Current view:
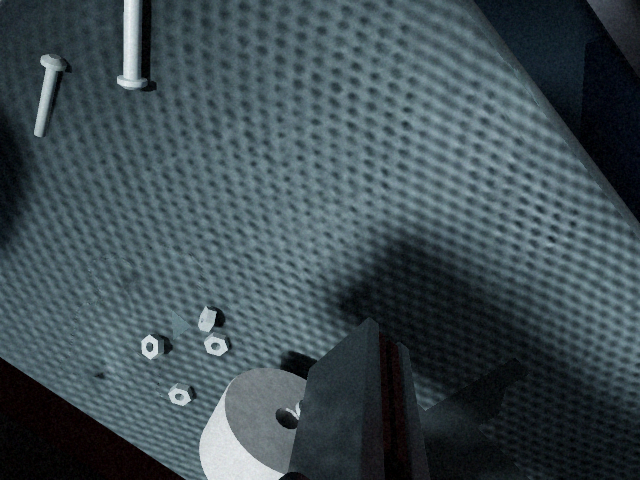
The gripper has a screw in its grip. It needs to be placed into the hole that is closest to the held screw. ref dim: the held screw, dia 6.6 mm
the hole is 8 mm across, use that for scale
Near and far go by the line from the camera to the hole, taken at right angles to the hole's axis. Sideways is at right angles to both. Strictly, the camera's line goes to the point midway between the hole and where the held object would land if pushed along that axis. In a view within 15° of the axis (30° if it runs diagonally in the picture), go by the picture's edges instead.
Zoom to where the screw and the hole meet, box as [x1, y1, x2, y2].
[250, 370, 350, 470]
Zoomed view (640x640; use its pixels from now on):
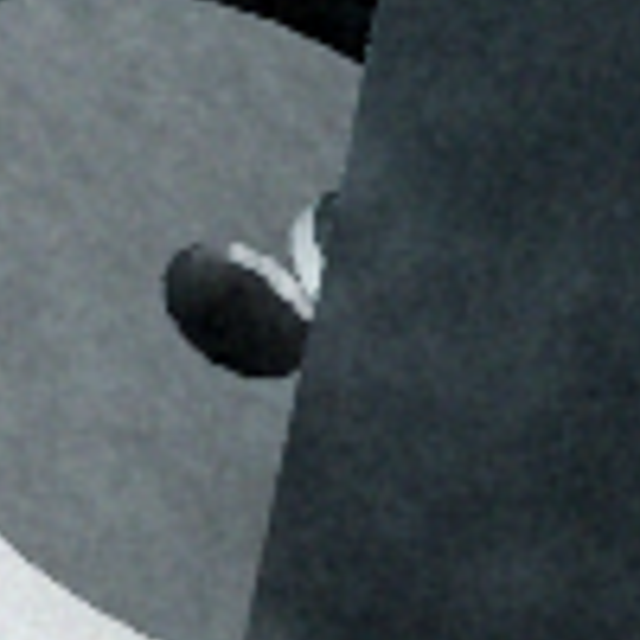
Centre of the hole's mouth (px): (240,309)
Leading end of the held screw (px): (329,285)
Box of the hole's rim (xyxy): [163, 241, 317, 379]
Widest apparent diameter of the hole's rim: 172 px
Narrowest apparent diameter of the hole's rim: 117 px
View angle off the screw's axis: 54.8°
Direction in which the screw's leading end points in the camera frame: [-0.67, 0.63, 0.39]
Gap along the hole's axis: 7.6 mm
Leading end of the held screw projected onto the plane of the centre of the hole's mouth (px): (258,395)

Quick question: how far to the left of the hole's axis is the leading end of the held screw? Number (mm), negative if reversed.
-2.8

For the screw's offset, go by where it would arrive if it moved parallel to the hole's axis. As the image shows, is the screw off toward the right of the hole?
Yes

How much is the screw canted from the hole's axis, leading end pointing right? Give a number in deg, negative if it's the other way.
-15.7

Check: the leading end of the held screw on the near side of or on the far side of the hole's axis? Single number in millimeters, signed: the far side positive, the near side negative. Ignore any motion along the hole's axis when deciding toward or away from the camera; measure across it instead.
-4.0

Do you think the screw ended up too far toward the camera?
Yes
